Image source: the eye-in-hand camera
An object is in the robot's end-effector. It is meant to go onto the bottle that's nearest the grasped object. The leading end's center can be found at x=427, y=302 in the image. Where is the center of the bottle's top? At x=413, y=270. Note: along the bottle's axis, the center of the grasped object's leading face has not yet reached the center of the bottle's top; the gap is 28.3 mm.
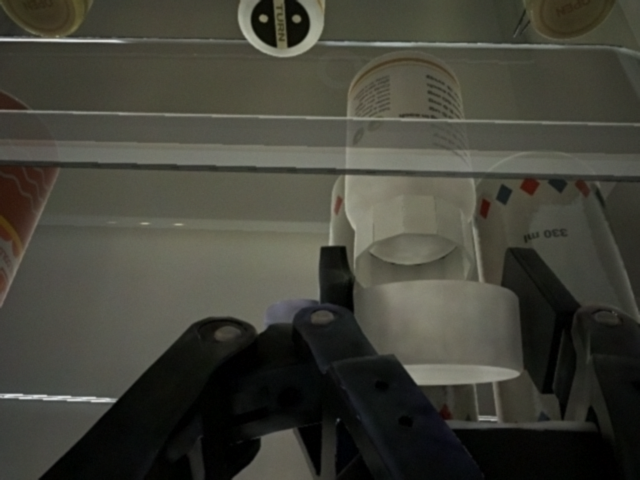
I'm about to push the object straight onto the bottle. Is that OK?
Not yet. Tilt the object's back end 19 deg toward the camera, pivoting on its leading end. Move the object 0.4 cm left and 2.6 cm away from the camera. Then push it straight on.
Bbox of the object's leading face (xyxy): [341, 279, 518, 319]
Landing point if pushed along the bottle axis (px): x=422, y=217
